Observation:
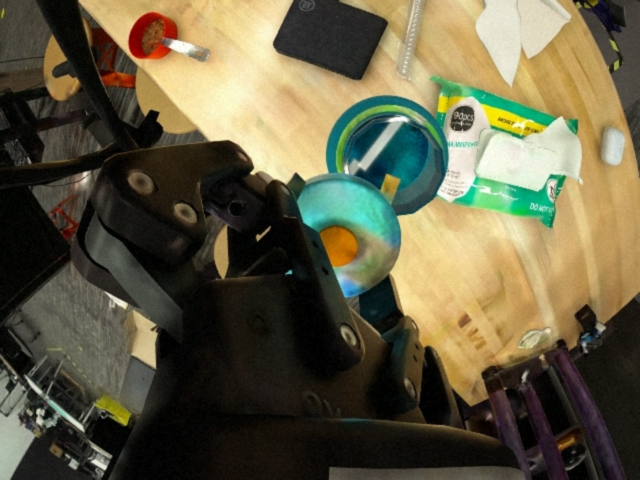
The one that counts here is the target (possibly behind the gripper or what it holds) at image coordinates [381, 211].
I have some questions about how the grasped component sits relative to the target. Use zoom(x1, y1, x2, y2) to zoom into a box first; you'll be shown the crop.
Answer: zoom(230, 110, 440, 320)
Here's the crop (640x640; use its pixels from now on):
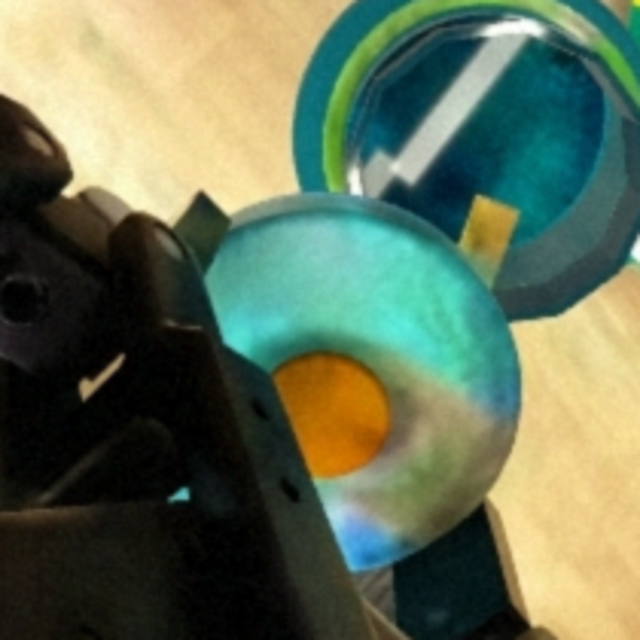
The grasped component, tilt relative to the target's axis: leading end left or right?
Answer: Left
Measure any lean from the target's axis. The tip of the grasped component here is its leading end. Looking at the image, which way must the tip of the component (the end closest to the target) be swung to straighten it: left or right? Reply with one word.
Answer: right
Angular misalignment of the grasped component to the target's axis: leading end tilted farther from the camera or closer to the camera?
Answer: Farther
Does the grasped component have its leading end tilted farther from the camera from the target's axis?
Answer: Yes
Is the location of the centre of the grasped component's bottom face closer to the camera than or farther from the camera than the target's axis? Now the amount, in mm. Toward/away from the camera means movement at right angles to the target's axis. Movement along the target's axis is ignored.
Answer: 6.1 mm farther
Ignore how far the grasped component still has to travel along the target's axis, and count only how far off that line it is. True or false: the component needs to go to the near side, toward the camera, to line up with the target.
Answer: True
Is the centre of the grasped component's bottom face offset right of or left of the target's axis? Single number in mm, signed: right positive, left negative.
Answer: -27.2
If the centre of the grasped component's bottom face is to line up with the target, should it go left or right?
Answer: Right
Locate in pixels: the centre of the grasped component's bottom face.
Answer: [322, 374]
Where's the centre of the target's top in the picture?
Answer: [462, 308]
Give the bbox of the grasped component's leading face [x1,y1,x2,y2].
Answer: [137, 190, 505, 532]
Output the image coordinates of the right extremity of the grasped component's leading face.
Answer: [506, 366]
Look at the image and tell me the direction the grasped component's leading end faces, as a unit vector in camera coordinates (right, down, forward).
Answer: [0.04, -0.40, 0.91]
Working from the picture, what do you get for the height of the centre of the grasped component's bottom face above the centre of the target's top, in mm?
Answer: 17.2
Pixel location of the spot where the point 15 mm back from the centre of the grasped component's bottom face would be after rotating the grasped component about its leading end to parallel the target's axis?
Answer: [316, 412]
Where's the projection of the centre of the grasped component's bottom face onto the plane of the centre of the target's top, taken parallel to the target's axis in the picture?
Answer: [328, 338]
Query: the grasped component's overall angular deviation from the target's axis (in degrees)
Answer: 5.7
